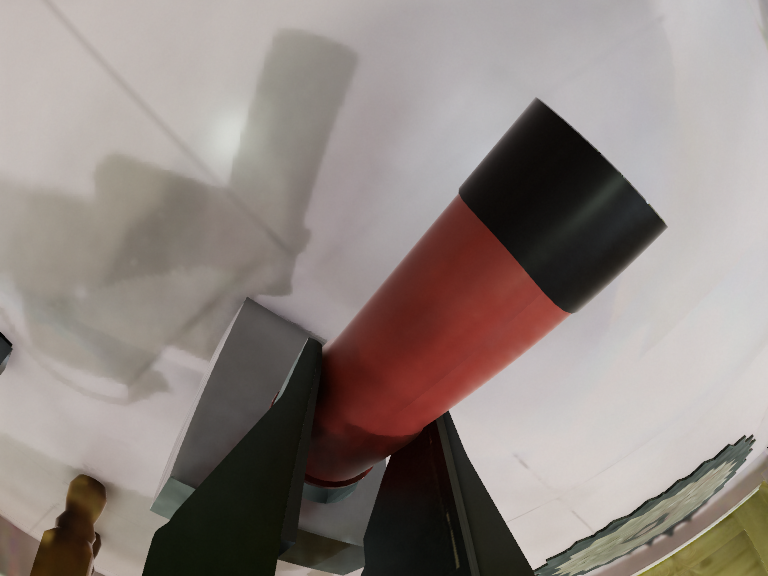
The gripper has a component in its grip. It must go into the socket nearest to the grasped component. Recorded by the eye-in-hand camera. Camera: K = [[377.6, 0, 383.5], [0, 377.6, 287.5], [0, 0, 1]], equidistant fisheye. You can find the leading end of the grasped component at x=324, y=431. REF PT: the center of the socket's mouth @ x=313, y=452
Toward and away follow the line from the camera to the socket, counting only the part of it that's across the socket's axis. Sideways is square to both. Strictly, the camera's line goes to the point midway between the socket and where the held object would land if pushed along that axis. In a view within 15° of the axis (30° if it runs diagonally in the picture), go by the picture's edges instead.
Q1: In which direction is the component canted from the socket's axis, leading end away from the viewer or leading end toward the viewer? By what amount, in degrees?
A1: away, 17 deg
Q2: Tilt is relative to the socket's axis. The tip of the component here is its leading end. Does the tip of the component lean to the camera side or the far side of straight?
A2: It leans to the far side, by 17°.
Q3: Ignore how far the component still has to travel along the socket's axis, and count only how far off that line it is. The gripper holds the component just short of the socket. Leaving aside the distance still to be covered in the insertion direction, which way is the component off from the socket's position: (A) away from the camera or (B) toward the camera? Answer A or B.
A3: B
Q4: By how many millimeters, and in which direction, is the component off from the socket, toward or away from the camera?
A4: 9.6 mm toward the camera
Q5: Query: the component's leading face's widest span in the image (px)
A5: 120 px
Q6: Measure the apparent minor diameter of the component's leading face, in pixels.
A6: 101 px
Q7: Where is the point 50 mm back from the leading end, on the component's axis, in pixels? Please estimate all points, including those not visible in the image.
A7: x=391, y=372
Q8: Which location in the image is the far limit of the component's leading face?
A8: x=359, y=400
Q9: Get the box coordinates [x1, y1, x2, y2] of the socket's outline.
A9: [262, 406, 359, 503]
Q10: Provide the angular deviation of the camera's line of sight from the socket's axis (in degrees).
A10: 45 deg
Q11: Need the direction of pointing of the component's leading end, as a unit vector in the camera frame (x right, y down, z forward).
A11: [-0.50, 0.62, 0.60]
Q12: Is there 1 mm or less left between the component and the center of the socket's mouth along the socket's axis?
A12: no
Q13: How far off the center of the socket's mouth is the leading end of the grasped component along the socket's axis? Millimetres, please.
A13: 22.1 mm
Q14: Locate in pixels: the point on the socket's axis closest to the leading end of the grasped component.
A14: x=341, y=427
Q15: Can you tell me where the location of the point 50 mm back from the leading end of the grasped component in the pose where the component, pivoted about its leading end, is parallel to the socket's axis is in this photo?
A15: x=408, y=350
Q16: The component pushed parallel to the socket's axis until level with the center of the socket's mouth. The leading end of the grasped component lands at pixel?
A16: x=296, y=457
